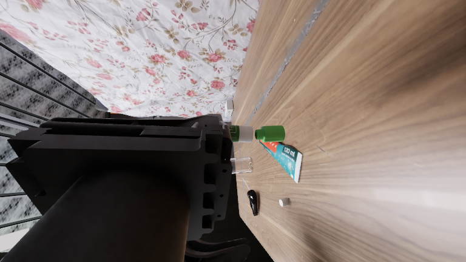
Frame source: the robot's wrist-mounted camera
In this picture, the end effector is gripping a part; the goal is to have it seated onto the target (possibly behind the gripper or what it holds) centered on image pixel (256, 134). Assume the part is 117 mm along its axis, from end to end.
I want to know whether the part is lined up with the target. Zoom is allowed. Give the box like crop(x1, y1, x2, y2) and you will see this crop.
crop(190, 80, 290, 180)
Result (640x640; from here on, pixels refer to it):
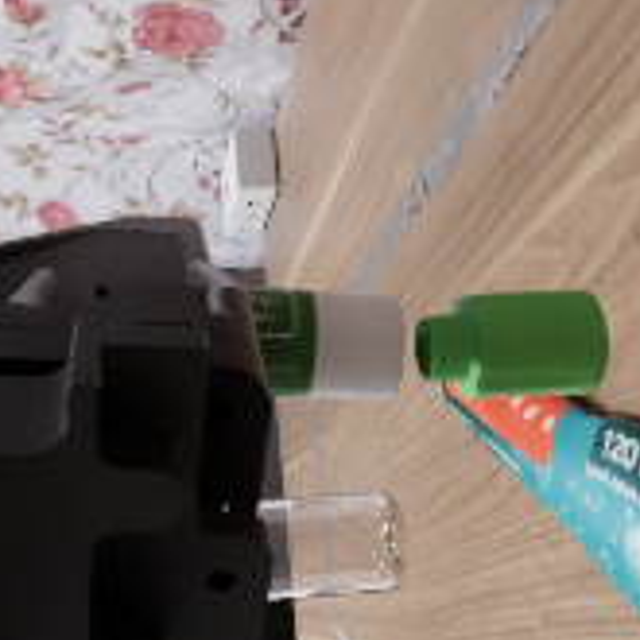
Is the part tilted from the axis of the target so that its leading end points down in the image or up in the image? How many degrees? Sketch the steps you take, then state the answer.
Leading end at [392, 347]
10 mm back along its center line: [331, 344]
If it were straight, that would be at [331, 350]
The difference has a component of 5.8 px up in the image
At about 6.24 px/mm, that's 5.8 / 6.24 = 0.9 mm
Its rear end leans asin(0.9 / 10) = 5° that way, so its leading end points down in the image
Answer: down, 5°
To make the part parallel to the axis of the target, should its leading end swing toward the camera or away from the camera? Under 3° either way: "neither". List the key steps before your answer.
If it were straight, the part would be seen about 75° from end-on
It's seen about 76° from end-on
Its rear end leans 76 - 75 = 1° away from the camera, so its leading end points toward the camera
Answer: neither
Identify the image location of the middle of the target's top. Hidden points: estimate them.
[423, 349]
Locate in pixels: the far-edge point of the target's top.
[413, 349]
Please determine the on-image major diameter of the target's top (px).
67 px
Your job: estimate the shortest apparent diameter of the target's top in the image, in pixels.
20 px
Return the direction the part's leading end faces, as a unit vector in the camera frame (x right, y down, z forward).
[0.99, 0.05, 0.14]
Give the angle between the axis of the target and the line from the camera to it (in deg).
73°
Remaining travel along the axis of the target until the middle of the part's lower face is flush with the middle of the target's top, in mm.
4.3 mm
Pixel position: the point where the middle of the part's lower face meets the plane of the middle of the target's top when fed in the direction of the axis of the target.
[418, 346]
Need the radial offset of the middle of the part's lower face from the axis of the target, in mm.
2.8 mm
